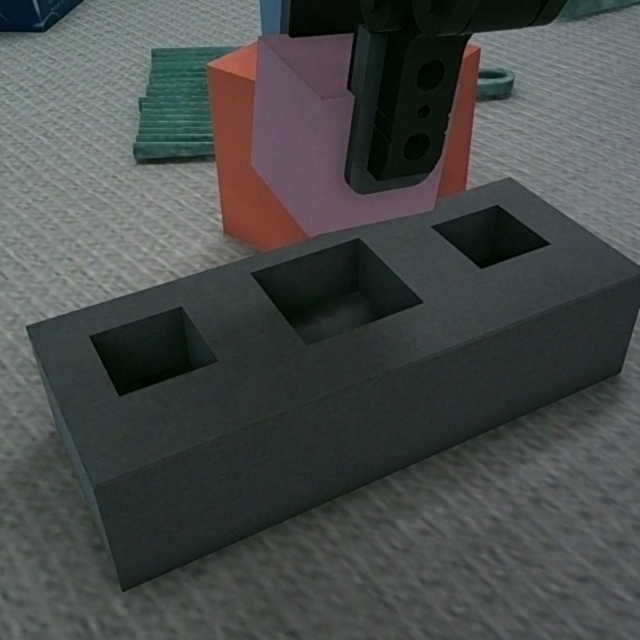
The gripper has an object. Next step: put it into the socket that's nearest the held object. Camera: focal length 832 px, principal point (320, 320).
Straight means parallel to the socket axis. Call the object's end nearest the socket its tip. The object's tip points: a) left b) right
a

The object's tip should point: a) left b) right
b

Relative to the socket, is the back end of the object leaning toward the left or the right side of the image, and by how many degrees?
Toward the right side, 6 degrees

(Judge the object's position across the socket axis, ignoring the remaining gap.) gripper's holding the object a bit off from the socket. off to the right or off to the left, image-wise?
to the right

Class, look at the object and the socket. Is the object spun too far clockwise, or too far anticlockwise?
clockwise

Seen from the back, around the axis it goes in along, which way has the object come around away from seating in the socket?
Clockwise

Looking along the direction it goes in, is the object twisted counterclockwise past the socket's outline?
No.

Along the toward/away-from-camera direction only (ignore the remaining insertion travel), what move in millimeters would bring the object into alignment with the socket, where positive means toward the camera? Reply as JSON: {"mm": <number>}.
{"mm": -4.1}

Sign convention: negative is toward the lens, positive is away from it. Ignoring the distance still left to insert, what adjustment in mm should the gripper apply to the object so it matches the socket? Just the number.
4.1
